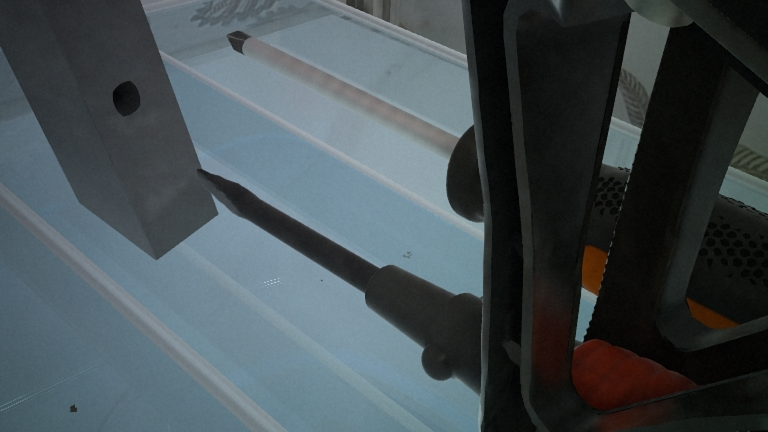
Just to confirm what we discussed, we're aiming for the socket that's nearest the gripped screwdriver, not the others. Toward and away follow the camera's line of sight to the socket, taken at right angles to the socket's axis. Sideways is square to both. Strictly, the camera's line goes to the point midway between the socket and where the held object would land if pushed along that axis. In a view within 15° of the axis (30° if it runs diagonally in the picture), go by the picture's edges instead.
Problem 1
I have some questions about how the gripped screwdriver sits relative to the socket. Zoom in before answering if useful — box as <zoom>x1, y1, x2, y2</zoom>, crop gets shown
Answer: <zoom>70, 30, 300, 260</zoom>
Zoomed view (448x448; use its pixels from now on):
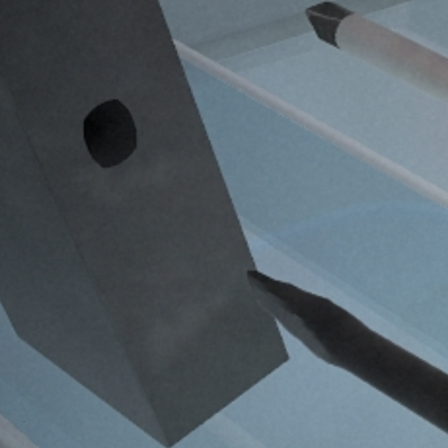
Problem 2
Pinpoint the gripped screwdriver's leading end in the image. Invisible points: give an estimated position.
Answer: (254, 287)
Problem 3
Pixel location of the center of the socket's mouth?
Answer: (110, 134)
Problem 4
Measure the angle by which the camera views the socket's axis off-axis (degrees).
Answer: 39
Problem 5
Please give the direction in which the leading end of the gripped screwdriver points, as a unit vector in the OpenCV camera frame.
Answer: [-0.68, -0.36, 0.64]
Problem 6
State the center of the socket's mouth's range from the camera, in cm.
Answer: 18.4 cm
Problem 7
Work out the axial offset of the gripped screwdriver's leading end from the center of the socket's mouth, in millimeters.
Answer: 19.7
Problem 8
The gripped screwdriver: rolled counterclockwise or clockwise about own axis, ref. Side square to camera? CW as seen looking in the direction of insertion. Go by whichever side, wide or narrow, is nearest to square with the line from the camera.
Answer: Clockwise
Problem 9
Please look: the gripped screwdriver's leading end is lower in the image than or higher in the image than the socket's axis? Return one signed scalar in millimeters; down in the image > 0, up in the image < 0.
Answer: 5.2
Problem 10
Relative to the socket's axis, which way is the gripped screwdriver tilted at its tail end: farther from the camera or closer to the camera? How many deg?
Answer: 5° closer
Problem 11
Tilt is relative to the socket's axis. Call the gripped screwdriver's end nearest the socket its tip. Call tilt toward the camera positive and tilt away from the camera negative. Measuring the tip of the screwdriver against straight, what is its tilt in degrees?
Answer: -5°
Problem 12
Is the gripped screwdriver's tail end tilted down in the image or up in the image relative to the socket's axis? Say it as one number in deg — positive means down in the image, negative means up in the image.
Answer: -1
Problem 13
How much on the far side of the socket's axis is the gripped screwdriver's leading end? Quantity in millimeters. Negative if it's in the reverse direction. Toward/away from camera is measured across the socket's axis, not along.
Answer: 7.7
